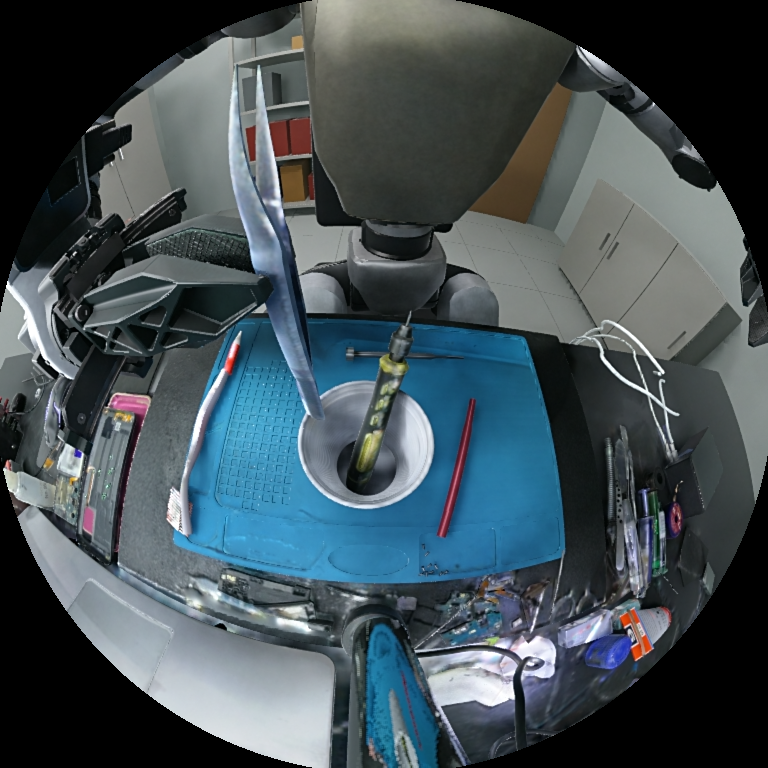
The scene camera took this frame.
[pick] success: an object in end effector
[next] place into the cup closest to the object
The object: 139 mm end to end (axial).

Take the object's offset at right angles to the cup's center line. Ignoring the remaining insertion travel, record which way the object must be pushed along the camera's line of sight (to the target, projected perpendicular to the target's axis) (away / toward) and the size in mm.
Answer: Toward, 15.6 mm

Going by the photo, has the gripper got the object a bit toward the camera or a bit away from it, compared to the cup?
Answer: A bit away from the camera, 15.6 mm.

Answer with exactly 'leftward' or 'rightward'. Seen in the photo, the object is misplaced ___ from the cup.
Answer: leftward
